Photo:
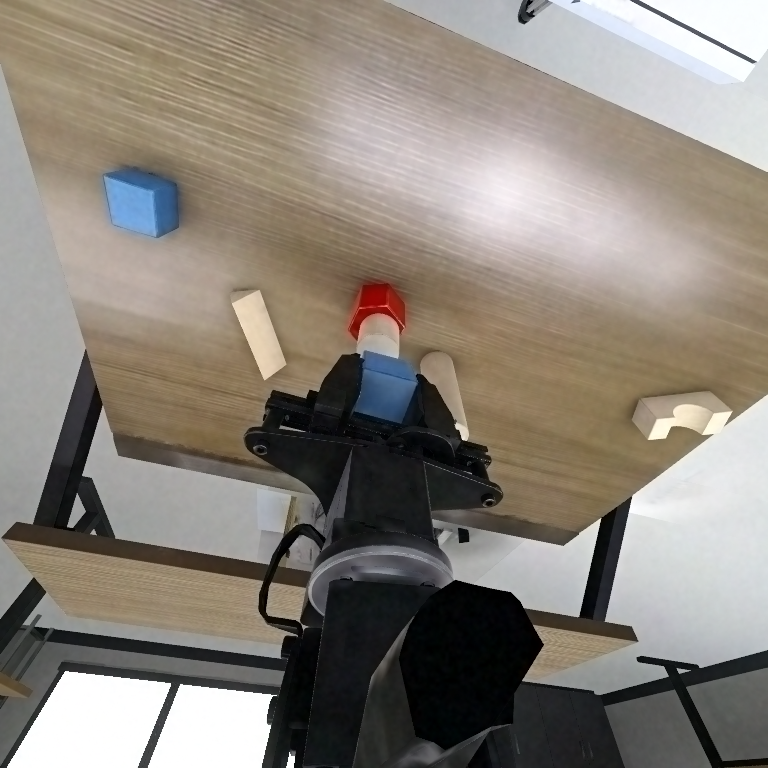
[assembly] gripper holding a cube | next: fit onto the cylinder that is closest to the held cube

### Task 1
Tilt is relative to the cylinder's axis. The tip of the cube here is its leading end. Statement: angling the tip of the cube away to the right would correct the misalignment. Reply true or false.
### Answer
true

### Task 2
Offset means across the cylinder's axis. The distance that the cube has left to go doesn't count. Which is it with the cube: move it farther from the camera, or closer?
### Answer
Move it farther from the camera, 5.1 mm.

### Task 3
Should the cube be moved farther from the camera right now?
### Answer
Yes

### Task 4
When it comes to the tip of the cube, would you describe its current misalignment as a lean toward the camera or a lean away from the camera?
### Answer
Away

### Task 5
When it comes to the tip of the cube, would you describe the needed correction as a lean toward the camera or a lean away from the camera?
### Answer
Toward

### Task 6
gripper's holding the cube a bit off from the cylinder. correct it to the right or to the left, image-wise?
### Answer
to the left

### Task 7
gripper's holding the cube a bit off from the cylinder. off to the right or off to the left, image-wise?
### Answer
to the right
